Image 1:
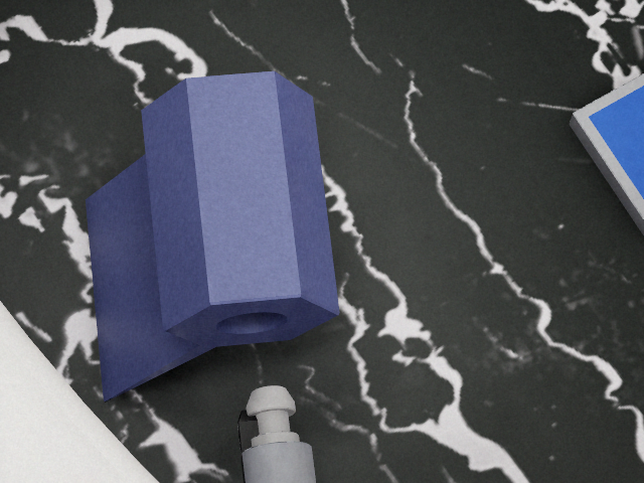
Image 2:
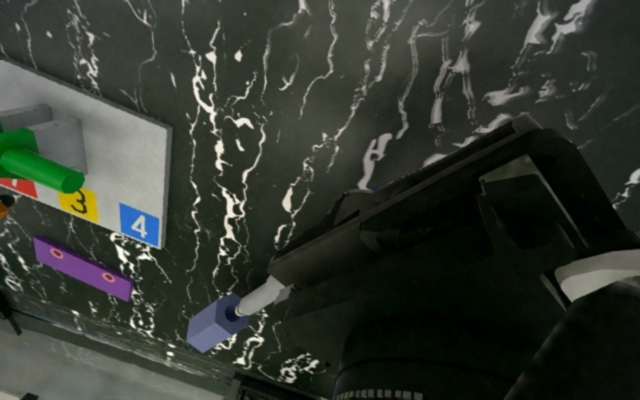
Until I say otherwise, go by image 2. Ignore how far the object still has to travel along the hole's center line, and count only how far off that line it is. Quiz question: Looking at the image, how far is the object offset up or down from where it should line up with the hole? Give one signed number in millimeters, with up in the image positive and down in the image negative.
-1.6 mm

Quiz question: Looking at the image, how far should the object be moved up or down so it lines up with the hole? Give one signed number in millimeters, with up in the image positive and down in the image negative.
+1.6 mm

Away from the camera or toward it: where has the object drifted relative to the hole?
Toward it

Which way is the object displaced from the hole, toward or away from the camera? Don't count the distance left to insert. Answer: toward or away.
toward

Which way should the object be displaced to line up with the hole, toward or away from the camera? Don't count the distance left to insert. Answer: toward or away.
away
